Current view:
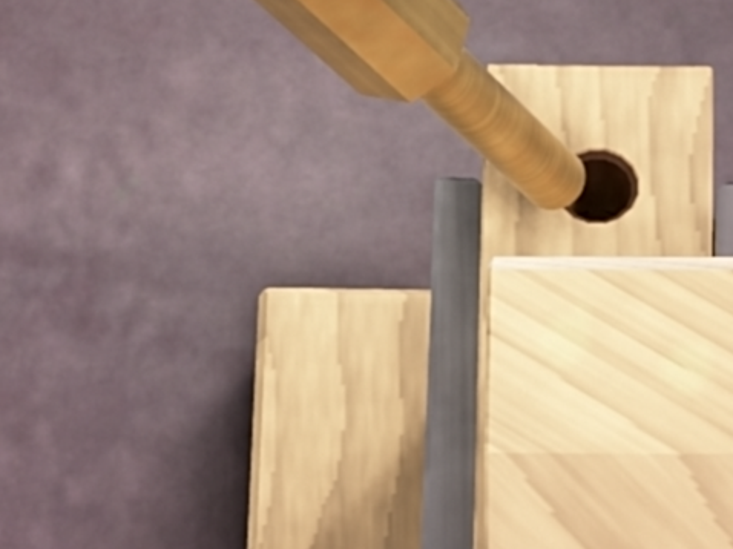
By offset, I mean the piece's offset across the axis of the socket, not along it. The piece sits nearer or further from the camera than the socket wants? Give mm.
Nearer, 1.7 mm.
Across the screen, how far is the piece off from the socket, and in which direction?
3.6 mm to the left
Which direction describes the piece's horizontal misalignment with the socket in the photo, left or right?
Left
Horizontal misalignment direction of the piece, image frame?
left
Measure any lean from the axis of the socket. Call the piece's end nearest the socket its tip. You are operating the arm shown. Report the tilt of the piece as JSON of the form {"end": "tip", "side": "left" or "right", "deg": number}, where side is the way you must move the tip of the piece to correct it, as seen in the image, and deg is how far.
{"end": "tip", "side": "left", "deg": 18}
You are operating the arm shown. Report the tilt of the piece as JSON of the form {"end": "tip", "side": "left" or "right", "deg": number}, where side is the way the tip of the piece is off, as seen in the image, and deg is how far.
{"end": "tip", "side": "right", "deg": 18}
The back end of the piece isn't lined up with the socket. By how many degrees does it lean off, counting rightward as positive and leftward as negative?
-18°
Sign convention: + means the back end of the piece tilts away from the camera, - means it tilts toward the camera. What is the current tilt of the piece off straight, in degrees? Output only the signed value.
-8
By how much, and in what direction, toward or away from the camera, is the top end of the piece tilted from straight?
8° toward the camera
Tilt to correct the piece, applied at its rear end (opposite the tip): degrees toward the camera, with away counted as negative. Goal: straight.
-8°
